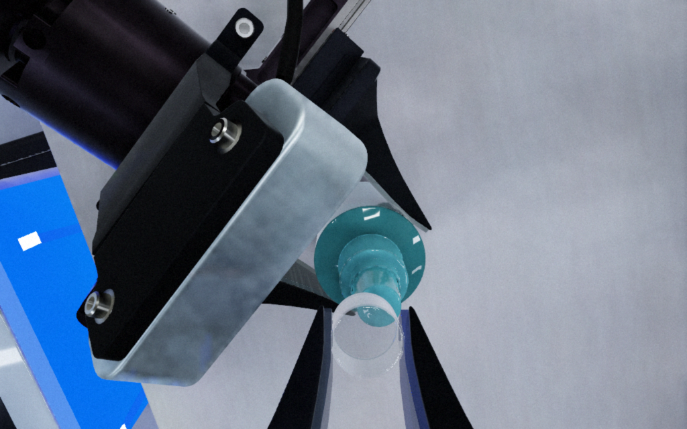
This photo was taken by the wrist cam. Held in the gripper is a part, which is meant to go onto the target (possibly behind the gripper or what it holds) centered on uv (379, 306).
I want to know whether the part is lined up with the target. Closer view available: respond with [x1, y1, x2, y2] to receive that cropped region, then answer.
[300, 239, 490, 429]
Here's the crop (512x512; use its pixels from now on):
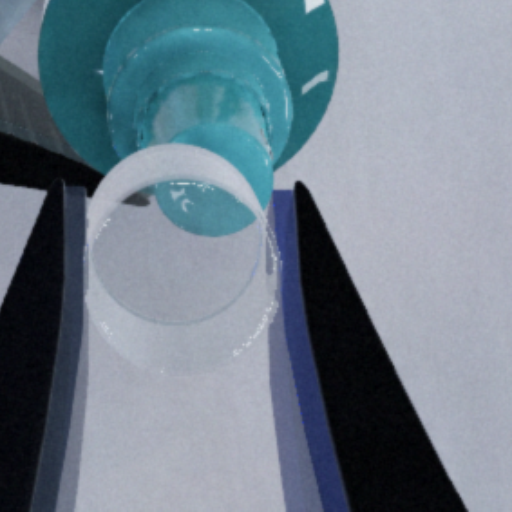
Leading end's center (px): (174, 234)
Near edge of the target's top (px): (206, 124)
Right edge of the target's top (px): (275, 174)
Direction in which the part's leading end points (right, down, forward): [0.01, 0.06, 1.00]
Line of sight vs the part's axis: 9 deg
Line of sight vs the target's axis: 24 deg
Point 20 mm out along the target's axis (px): (227, 261)
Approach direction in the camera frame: [0.00, -0.22, 0.97]
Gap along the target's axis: 6.3 mm
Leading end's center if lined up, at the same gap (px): (217, 205)
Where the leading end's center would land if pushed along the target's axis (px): (172, 210)
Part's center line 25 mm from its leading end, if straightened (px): (185, 350)

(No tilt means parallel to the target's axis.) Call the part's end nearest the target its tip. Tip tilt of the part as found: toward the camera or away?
As found, the tip is tilted 17° away from the camera.

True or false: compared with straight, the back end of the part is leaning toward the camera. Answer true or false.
true

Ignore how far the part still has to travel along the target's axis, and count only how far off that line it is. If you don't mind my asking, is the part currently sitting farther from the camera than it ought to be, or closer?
farther
